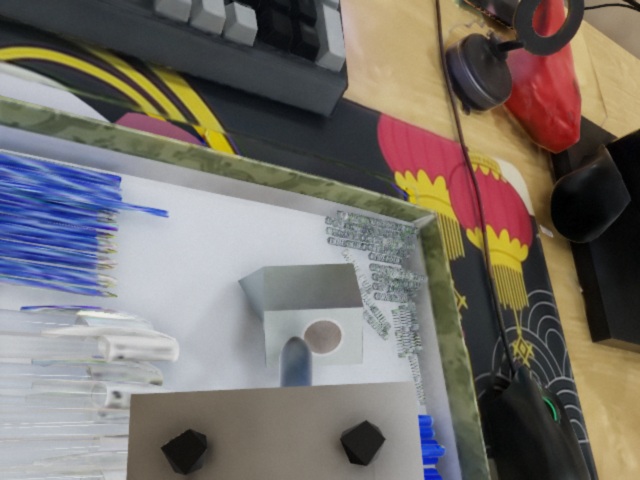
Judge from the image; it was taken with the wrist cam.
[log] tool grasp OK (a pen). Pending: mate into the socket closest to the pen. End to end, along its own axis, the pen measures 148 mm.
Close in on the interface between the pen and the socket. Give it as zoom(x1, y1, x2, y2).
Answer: zoom(220, 290, 360, 430)
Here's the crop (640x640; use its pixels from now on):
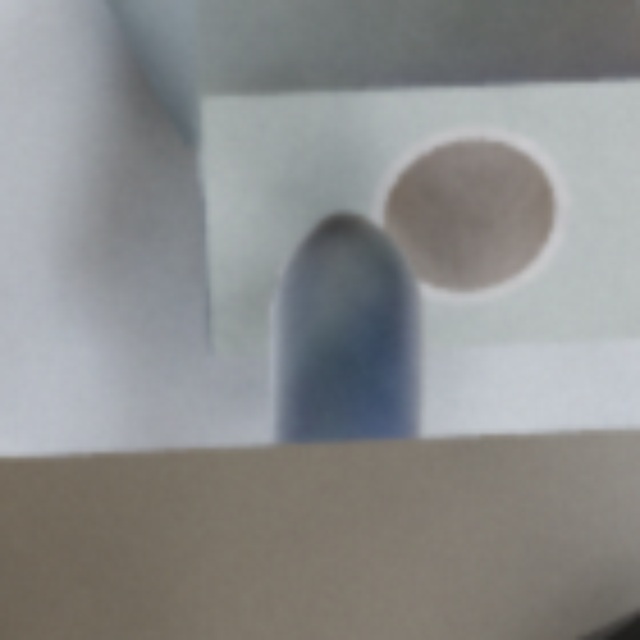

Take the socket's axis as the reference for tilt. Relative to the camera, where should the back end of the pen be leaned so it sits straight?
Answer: Away from the camera
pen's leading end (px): [345, 243]
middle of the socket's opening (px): [469, 216]
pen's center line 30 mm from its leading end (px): [347, 424]
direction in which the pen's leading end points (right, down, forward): [-0.04, -0.33, 0.94]
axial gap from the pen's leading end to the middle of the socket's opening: 3.3 mm
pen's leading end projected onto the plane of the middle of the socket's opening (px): [344, 222]
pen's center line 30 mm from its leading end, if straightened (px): [356, 453]
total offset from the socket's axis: 11.2 mm
